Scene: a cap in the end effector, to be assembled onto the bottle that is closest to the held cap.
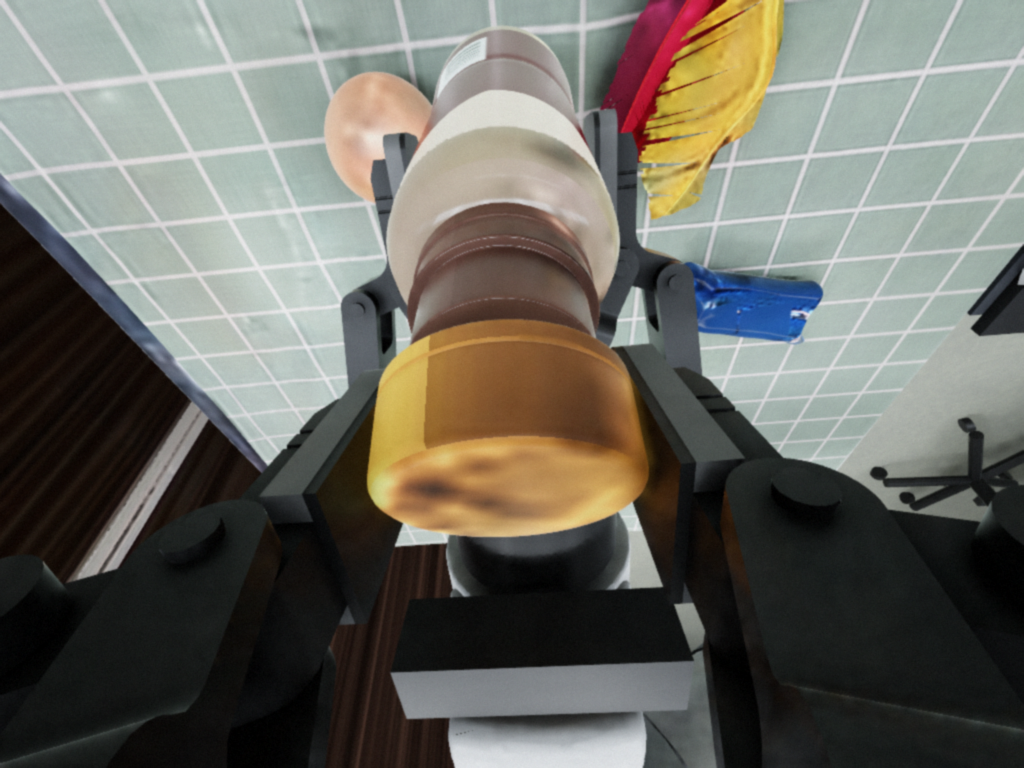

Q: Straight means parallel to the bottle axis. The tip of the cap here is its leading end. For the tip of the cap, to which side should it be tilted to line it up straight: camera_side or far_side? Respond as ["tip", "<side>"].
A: ["tip", "far_side"]
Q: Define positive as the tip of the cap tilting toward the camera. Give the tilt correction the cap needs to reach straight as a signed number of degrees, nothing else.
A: -9
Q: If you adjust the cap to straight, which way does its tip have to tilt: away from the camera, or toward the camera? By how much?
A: Away from the camera, 9 degrees
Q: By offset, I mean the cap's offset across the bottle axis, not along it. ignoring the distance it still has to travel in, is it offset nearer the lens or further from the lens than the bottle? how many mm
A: nearer the lens, 2 mm
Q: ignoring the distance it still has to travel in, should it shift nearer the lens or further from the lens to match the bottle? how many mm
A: further from the lens, 2 mm
